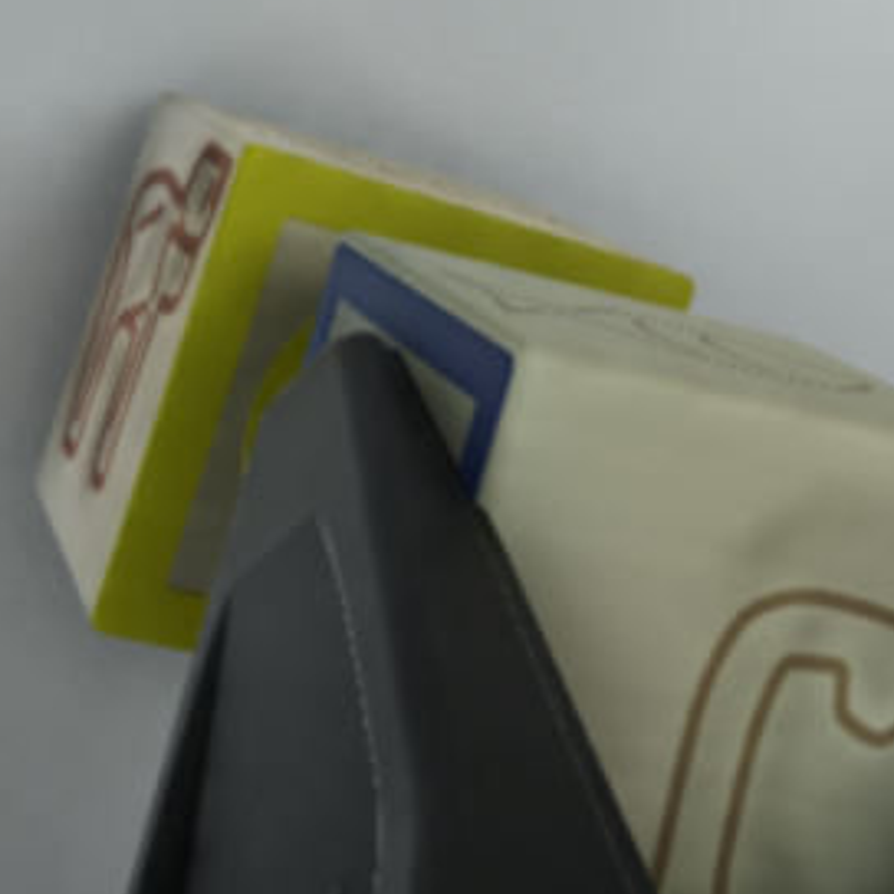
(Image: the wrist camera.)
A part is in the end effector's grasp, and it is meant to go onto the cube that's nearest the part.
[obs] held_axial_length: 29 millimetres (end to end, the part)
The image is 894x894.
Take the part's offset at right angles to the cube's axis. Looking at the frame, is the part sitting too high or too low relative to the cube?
Too low
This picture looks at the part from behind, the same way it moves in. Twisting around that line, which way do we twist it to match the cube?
Clockwise.
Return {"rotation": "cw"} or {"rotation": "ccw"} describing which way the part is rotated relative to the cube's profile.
{"rotation": "ccw"}
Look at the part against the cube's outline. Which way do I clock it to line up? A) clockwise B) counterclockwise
A
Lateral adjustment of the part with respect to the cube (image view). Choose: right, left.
Left
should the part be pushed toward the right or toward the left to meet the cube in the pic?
toward the left
